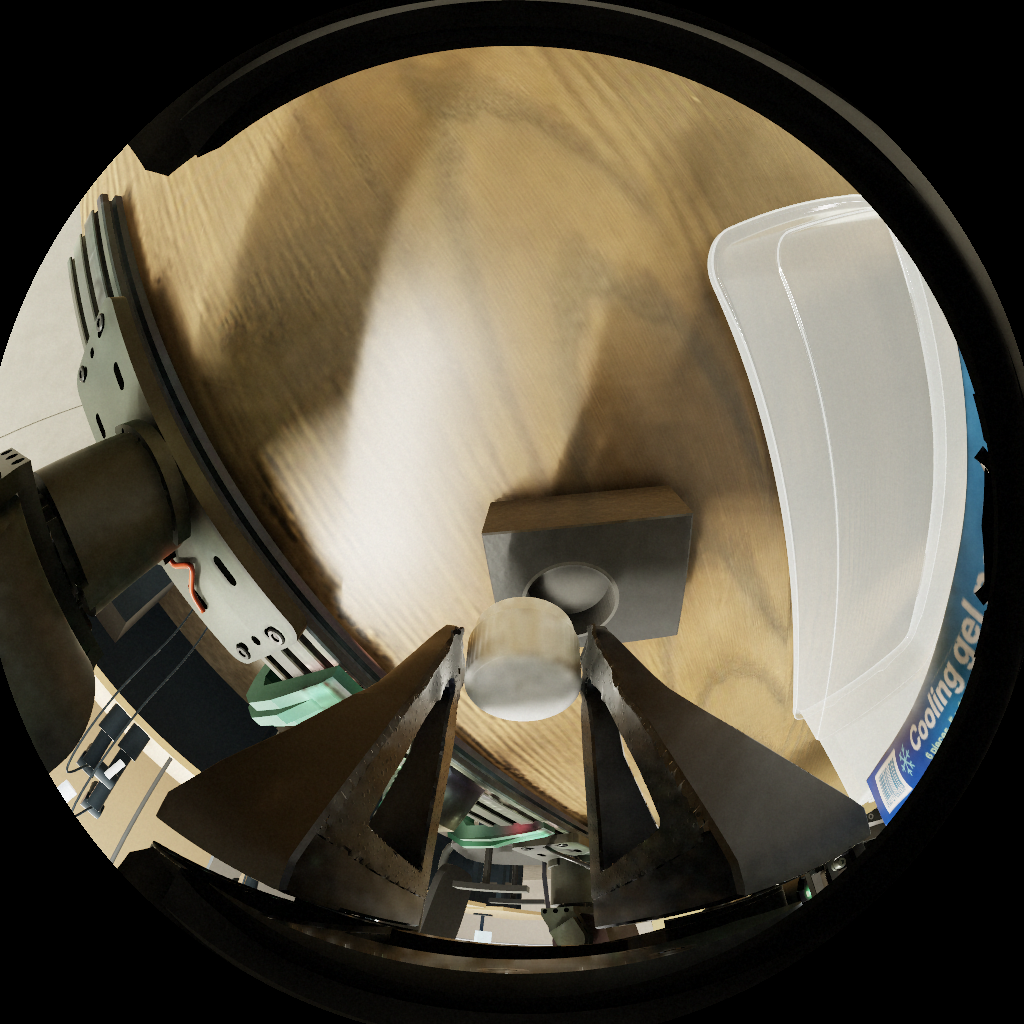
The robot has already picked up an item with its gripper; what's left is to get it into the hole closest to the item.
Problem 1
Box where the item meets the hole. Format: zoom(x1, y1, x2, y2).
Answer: zoom(370, 460, 660, 750)
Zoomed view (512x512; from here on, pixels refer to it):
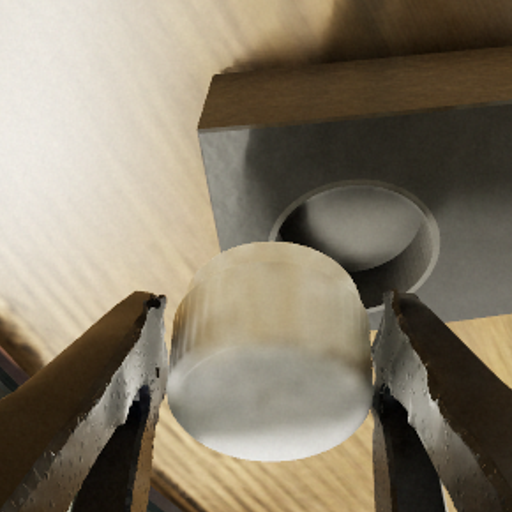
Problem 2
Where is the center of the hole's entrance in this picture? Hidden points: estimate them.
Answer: [354, 252]
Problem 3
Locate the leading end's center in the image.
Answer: [271, 309]
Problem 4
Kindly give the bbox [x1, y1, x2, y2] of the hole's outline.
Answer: [274, 185, 433, 310]
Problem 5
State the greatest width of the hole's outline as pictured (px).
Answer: 160
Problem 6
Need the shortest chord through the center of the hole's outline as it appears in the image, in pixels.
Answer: 124
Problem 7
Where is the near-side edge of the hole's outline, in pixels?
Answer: [354, 185]
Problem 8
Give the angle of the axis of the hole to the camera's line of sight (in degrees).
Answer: 39
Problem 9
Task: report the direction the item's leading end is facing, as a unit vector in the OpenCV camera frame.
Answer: [0.04, -0.39, 0.92]
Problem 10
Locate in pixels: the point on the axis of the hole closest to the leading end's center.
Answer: [362, 330]
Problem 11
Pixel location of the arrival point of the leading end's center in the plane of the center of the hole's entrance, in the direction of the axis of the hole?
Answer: [275, 232]
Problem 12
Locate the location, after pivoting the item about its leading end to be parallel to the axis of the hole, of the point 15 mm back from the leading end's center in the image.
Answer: [268, 378]
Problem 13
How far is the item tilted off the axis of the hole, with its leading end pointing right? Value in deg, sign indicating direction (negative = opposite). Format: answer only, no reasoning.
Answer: -1
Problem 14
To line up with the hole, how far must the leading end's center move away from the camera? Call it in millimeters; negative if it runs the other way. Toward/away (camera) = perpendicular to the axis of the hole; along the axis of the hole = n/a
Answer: 5.7
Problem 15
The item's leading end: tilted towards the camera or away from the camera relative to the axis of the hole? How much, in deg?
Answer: 1° away
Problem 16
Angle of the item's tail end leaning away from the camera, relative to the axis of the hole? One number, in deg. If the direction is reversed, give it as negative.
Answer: -1
